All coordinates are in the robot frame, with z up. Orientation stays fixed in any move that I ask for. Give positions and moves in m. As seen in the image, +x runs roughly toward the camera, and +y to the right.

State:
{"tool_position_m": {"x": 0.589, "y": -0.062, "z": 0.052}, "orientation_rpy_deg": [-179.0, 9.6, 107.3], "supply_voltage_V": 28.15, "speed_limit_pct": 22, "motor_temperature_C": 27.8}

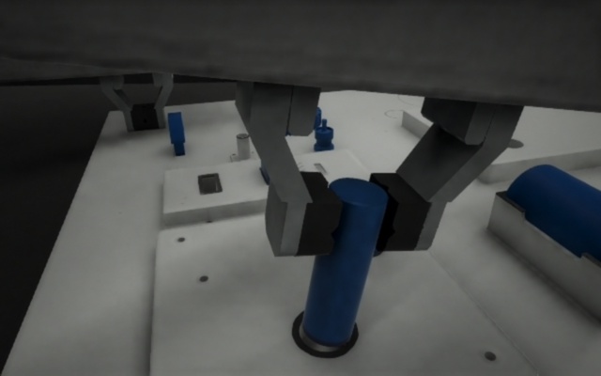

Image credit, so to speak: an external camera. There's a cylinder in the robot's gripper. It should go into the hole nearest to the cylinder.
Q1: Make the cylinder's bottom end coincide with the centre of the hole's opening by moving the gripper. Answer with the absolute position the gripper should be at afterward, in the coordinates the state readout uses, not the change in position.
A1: {"x": 0.586, "y": -0.062, "z": 0.048}
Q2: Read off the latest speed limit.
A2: 22%
